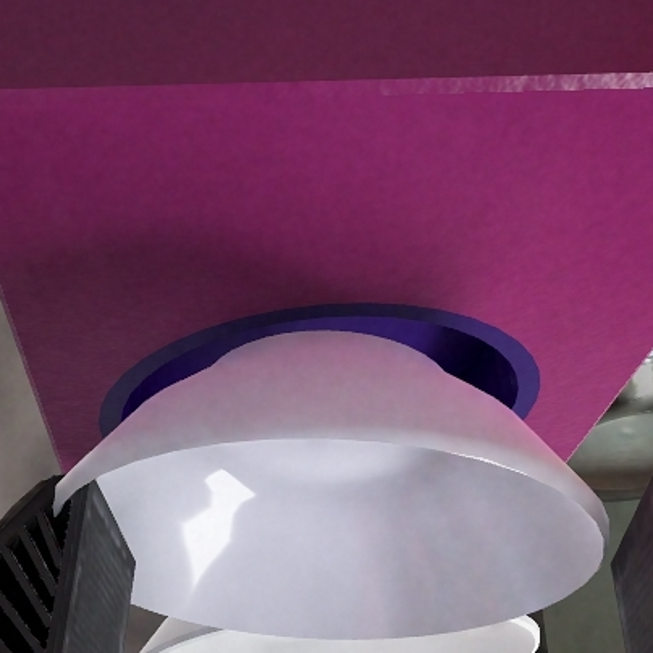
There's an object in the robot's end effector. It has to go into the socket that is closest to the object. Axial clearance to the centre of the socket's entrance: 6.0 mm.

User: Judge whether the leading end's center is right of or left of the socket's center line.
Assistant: right
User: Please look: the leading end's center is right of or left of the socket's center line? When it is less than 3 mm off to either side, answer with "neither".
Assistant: neither
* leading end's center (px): (326,399)
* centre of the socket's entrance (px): (319,419)
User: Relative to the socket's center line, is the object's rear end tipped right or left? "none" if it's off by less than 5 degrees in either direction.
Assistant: left
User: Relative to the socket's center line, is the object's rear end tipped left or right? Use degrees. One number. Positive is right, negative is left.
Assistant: -7
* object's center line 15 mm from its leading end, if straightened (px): (338,499)
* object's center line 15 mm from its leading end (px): (324,497)
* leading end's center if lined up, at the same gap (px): (323,453)
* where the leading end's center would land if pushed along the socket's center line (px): (322,362)
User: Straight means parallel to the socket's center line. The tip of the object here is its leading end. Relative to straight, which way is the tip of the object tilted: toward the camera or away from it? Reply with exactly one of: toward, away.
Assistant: away
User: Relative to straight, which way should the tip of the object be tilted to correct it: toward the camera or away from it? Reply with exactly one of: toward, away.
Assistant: toward
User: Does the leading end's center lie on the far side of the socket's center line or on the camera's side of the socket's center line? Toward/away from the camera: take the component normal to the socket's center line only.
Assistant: camera's side
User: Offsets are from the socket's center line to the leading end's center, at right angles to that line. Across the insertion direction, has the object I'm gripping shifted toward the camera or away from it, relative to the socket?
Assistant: It has shifted toward the camera.
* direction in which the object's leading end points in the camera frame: [0.05, -0.85, 0.52]
